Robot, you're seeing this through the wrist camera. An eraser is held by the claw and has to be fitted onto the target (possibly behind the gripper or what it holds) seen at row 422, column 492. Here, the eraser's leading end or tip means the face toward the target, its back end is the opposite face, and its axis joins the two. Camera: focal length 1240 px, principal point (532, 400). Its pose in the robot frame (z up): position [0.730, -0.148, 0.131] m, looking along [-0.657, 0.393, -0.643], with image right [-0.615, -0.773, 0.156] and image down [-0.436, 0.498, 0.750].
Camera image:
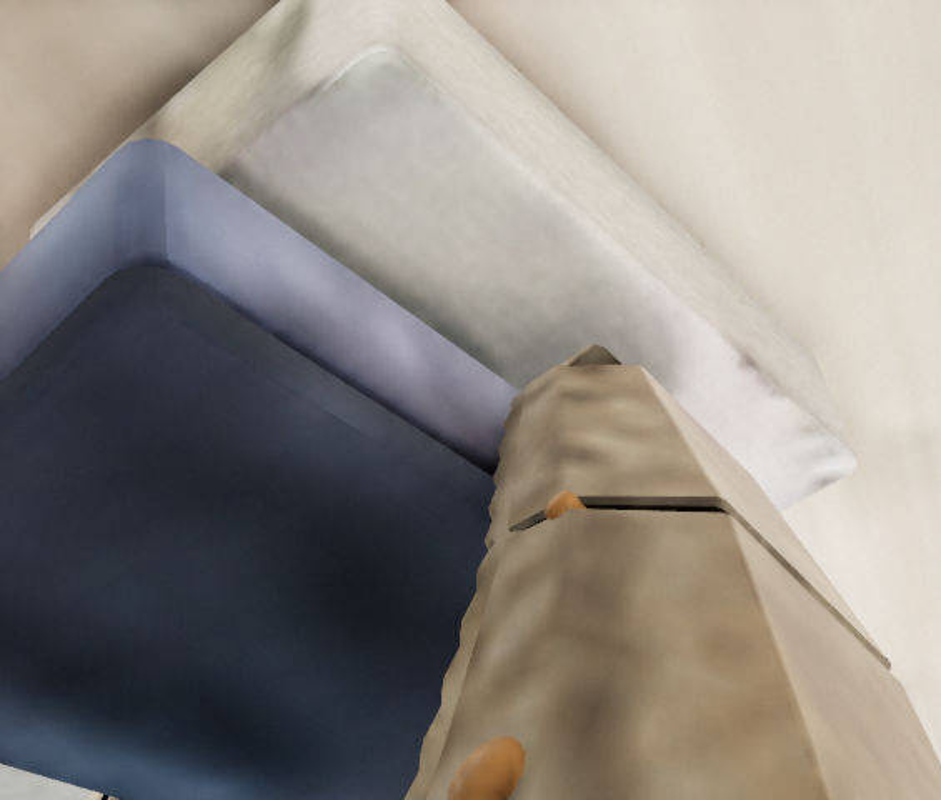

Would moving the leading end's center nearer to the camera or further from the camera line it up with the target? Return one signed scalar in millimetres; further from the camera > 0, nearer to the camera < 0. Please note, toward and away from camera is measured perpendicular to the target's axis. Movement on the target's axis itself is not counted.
-9.1
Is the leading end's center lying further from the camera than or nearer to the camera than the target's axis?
Further
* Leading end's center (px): (396, 542)
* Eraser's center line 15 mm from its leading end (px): (414, 631)
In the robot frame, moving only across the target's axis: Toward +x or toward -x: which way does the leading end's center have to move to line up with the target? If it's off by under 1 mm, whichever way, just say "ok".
-x
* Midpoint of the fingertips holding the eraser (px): (424, 574)
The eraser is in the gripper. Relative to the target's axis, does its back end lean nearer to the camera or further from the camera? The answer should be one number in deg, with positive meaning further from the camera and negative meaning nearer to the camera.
-6
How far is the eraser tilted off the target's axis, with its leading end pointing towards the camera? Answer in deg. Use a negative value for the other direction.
-6
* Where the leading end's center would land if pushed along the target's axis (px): (390, 478)
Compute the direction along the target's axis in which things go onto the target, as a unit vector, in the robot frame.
[0.00, 0.00, -1.00]
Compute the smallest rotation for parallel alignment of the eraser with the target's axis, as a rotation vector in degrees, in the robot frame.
[-7, -2, 0]
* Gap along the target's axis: 10.8 mm
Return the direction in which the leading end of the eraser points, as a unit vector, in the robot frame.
[-0.04, 0.12, -0.99]
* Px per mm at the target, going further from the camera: 4.7
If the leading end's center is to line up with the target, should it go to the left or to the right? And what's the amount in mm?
15.1 mm right
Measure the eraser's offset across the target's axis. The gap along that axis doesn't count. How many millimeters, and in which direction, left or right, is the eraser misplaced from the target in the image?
15.1 mm, left
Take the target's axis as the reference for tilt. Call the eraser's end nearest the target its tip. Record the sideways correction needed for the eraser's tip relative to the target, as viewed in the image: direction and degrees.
Right, 4°
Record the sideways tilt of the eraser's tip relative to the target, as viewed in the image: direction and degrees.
Left, 4°
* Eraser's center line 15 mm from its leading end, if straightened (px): (406, 639)
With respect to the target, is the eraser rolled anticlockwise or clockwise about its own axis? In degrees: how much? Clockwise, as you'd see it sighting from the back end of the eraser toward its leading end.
1° anticlockwise
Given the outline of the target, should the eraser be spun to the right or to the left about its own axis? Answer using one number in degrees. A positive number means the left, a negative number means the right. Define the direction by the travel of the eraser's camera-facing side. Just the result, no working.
-1
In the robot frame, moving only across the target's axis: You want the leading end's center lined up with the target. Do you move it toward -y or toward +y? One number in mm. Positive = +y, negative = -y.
-17.5
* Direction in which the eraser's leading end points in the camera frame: [-0.23, -0.67, 0.71]
